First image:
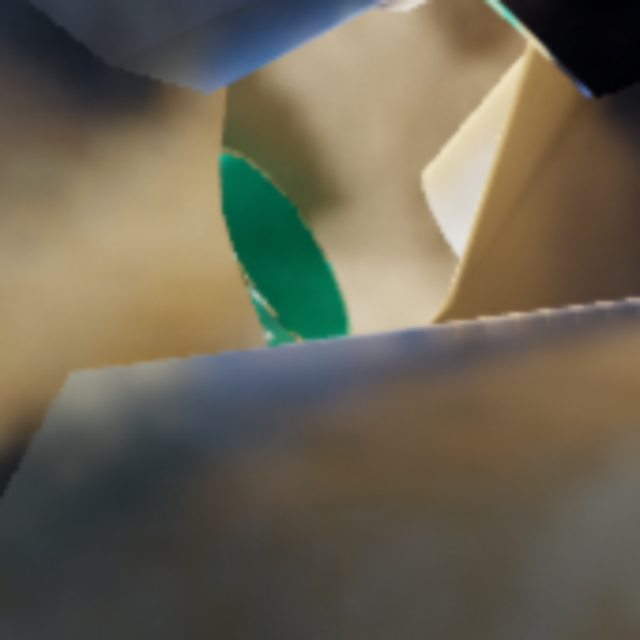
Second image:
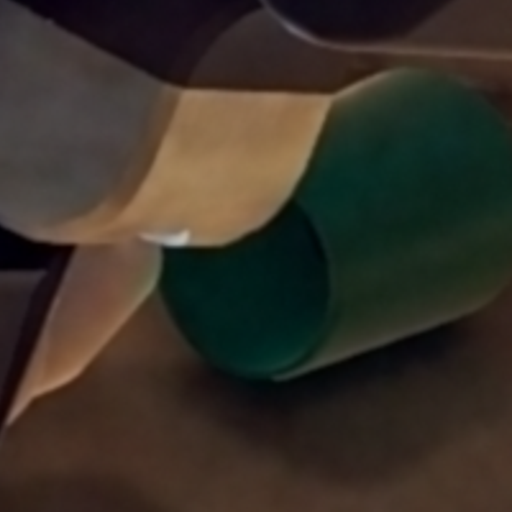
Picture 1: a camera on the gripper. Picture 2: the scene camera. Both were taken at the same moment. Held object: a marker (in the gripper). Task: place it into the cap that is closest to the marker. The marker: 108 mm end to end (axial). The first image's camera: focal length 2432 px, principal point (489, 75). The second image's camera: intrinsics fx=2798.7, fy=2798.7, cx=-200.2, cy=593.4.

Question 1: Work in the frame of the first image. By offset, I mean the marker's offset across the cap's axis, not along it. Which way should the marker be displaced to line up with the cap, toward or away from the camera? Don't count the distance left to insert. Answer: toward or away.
away

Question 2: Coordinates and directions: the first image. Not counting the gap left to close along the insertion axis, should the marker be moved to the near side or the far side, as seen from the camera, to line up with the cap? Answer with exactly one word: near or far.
far

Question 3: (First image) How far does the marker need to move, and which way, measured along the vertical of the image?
4.5 mm toward the top
